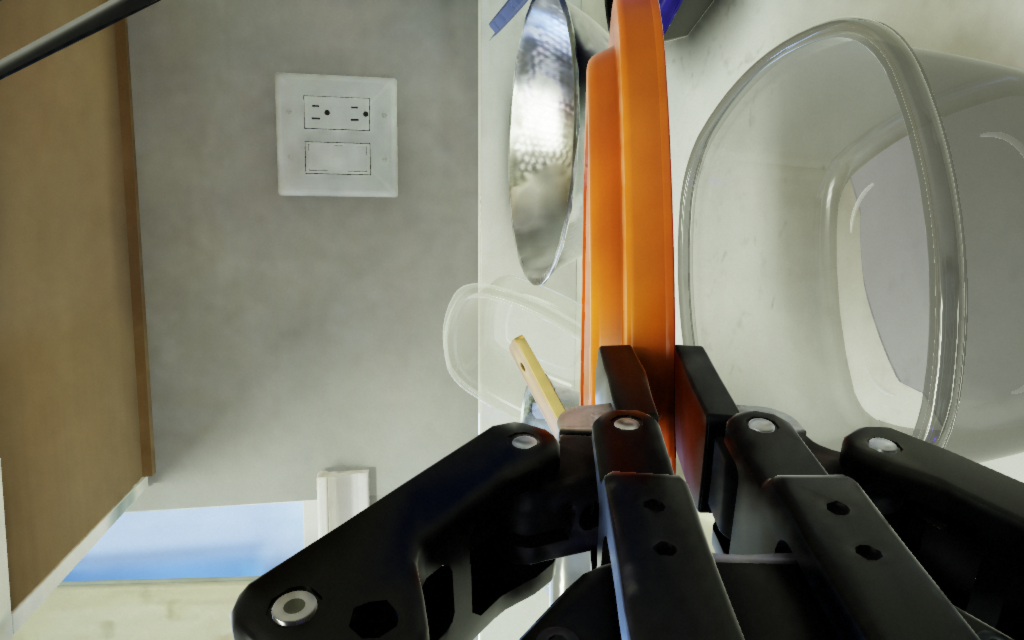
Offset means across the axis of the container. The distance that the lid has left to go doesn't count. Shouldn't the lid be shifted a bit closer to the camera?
No
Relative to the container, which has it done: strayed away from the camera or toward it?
toward
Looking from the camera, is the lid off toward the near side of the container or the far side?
Near side
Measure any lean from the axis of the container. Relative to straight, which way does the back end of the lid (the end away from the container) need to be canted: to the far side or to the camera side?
Camera side
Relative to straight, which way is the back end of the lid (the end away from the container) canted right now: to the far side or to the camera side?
Far side
